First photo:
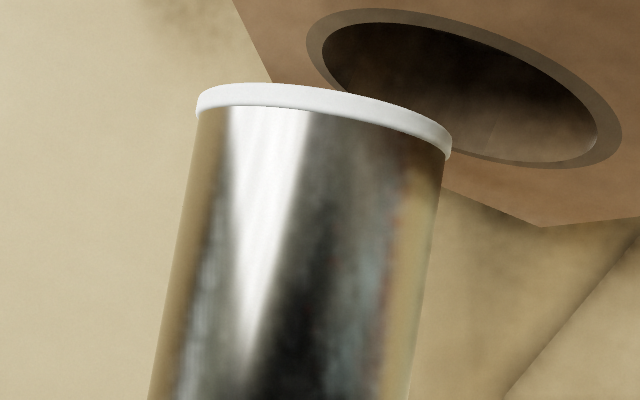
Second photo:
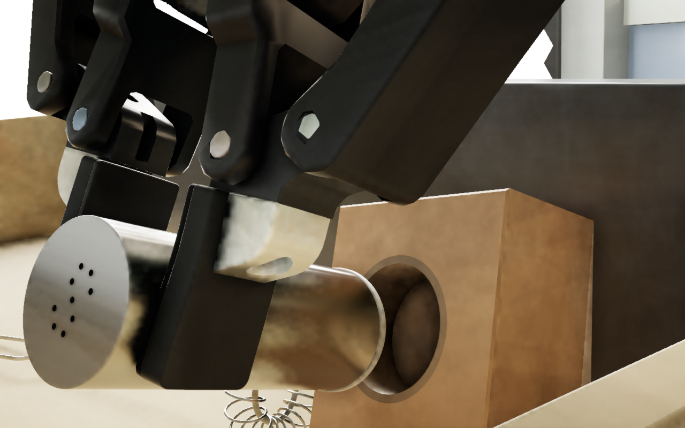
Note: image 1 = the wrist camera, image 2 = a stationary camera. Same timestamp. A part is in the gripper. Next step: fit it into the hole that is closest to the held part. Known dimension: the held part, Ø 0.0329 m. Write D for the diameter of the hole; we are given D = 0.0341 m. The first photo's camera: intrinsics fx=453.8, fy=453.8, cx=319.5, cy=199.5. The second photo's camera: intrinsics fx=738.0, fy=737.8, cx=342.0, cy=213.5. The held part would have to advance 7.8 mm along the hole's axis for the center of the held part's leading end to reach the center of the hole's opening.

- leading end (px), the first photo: (324, 125)
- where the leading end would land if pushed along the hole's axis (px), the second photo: (356, 332)
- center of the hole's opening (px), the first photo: (446, 104)
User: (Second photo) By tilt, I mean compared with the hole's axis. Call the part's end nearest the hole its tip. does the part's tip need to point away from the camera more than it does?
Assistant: no
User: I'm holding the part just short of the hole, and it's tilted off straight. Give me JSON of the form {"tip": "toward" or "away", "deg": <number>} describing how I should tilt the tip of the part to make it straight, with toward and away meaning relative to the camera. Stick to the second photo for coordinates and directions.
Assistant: {"tip": "toward", "deg": 14.3}
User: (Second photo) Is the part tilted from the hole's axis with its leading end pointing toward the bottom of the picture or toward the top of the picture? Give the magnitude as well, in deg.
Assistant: up, 1.3°
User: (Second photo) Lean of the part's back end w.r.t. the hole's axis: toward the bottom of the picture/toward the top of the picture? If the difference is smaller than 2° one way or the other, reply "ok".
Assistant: ok
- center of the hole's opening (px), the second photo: (391, 327)
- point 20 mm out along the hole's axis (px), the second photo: (332, 317)
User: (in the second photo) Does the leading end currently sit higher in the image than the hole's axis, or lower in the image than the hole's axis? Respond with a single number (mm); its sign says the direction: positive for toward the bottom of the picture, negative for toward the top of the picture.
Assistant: 3
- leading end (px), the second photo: (334, 329)
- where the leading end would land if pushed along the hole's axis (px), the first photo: (348, 72)
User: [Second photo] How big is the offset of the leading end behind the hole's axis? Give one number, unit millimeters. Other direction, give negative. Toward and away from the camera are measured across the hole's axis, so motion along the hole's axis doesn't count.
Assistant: 13
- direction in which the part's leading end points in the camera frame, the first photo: [0.16, -0.98, 0.06]
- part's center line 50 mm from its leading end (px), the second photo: (195, 312)
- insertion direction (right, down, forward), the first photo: [0.40, -0.91, 0.07]
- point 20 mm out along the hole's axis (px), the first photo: (383, 250)
